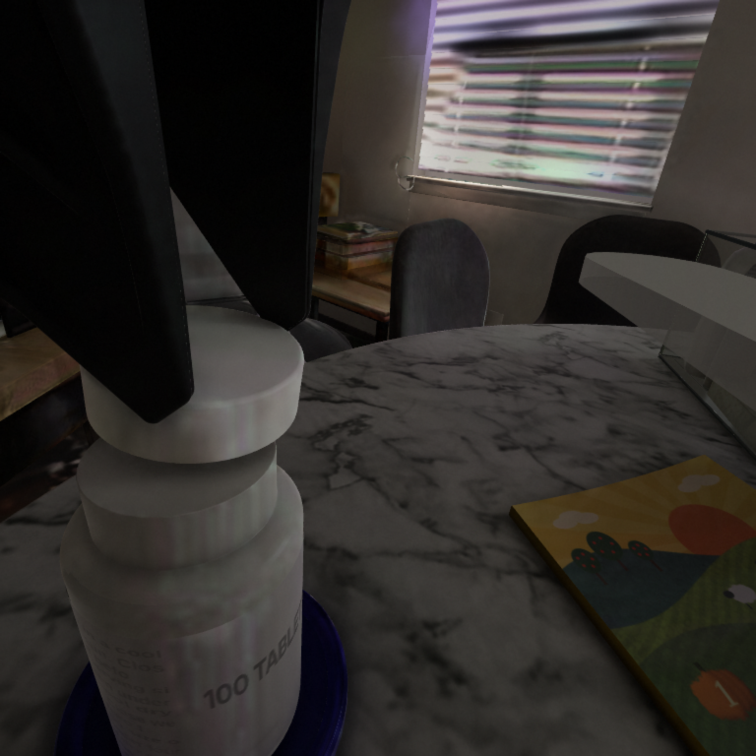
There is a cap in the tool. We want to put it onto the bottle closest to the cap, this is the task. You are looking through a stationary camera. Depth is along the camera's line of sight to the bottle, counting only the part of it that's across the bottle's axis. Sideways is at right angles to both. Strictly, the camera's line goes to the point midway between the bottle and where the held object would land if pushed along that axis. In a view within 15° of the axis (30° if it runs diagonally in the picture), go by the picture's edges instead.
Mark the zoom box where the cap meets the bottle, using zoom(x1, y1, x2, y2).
zoom(0, 250, 430, 680)
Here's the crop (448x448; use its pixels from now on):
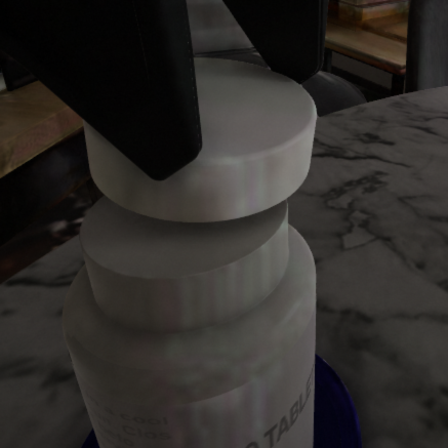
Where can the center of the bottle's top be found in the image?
(190, 209)
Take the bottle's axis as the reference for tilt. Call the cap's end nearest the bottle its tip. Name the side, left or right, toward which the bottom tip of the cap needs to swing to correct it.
right
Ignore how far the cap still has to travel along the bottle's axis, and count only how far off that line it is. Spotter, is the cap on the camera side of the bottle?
No
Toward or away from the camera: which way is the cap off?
Away from the camera
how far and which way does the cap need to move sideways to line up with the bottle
5 mm left
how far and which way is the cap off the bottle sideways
5 mm right
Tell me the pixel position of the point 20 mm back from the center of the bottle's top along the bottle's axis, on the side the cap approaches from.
(178, 125)
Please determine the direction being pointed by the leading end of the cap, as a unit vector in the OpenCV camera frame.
[-0.18, 0.84, 0.50]
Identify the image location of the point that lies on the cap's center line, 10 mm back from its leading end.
(207, 118)
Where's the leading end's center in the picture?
(208, 155)
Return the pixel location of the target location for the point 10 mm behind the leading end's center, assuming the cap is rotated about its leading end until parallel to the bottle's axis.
(204, 117)
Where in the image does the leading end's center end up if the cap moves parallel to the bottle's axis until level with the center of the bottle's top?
(210, 175)
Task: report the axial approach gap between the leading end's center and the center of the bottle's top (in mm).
5
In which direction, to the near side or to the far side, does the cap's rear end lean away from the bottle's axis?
Near side
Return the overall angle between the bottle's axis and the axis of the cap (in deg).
7
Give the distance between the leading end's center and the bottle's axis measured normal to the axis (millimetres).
14
